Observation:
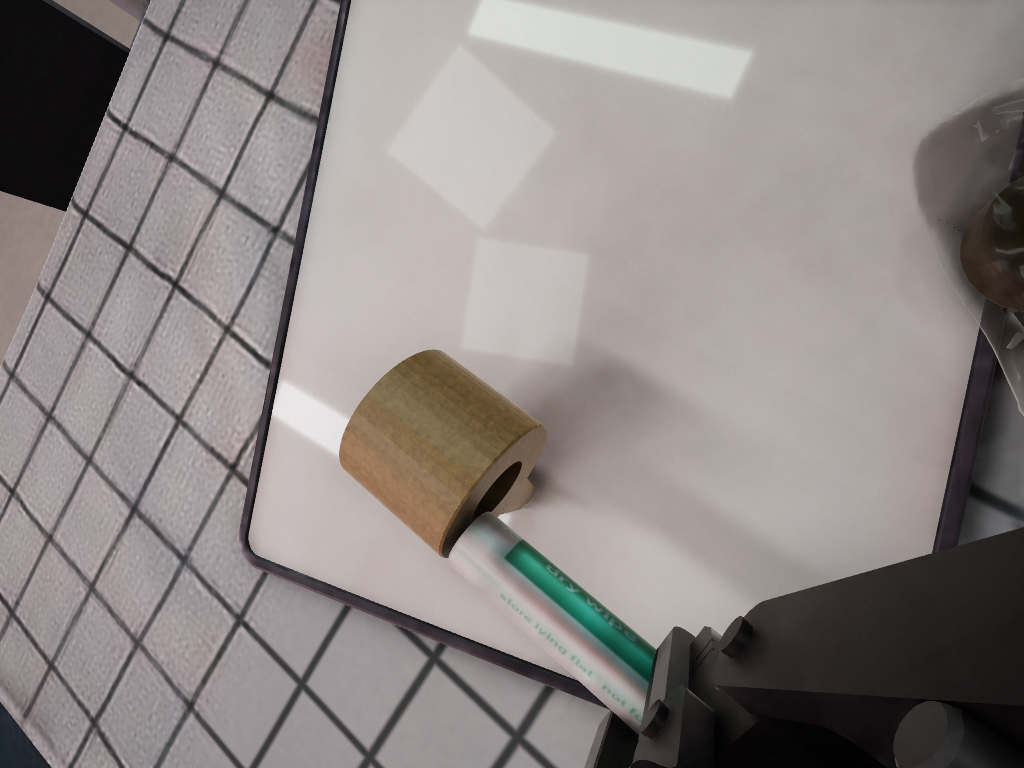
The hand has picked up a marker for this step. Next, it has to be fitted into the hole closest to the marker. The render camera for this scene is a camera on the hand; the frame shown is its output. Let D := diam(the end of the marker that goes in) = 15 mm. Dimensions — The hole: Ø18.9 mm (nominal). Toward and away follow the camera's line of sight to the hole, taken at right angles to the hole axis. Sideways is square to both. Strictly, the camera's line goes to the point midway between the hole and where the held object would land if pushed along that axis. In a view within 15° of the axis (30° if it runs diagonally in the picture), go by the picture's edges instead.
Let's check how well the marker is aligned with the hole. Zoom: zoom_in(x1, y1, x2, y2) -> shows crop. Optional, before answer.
zoom_in(310, 330, 670, 690)
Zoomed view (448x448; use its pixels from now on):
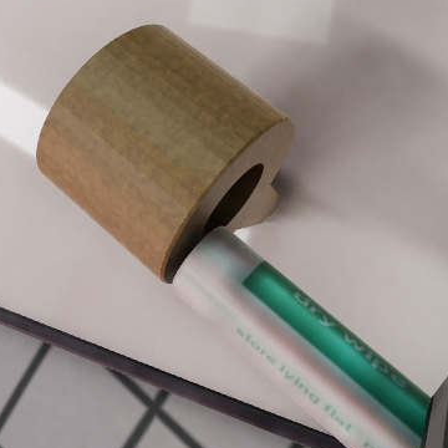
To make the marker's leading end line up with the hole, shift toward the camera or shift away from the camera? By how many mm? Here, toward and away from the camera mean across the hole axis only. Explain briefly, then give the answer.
Leading end at [195, 254], hole at [233, 202]
Gap along the axis ≈ 1.4 mm
Pushed straight in, it lands at [190, 249]
Its miss has a component of 3.9 px toward the camera
Scale that way ≈ 1.18 px/mm
Offset = 3.9 / 1.18 = 3.3 mm
=> Away, 3.3 mm
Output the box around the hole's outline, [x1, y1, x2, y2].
[201, 163, 263, 241]
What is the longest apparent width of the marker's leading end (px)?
82 px
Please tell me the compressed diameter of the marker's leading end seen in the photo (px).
17 px
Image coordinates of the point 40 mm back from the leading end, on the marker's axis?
[371, 406]
